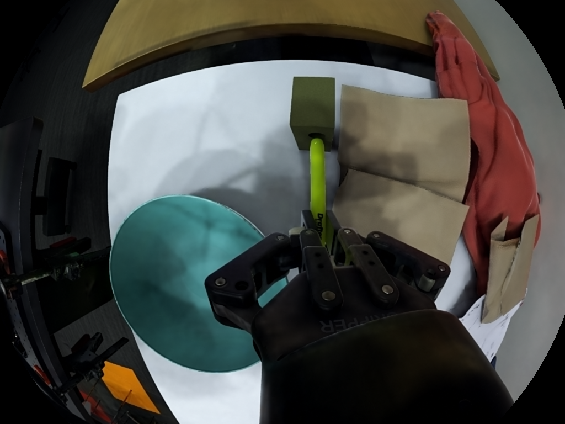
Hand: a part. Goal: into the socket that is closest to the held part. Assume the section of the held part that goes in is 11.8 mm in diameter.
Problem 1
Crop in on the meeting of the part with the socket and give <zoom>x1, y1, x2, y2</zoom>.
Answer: <zoom>250, 120, 350, 220</zoom>
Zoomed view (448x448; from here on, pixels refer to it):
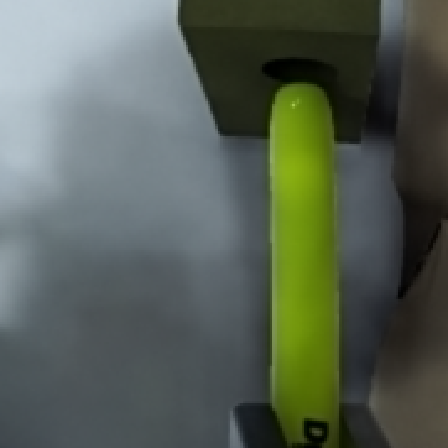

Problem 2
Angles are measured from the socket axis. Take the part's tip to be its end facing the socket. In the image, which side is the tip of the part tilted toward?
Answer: Left

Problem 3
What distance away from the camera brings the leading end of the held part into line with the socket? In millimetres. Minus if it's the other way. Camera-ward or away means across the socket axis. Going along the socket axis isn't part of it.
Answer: -5

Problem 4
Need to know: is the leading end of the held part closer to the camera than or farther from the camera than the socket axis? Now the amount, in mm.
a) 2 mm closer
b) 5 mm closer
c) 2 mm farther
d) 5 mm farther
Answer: d
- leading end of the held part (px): (300, 88)
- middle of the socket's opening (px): (300, 71)
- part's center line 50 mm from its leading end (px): (306, 355)
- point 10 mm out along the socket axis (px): (297, 123)
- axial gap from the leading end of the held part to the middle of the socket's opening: 2 mm
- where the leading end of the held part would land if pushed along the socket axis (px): (300, 80)
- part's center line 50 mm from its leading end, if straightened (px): (283, 354)
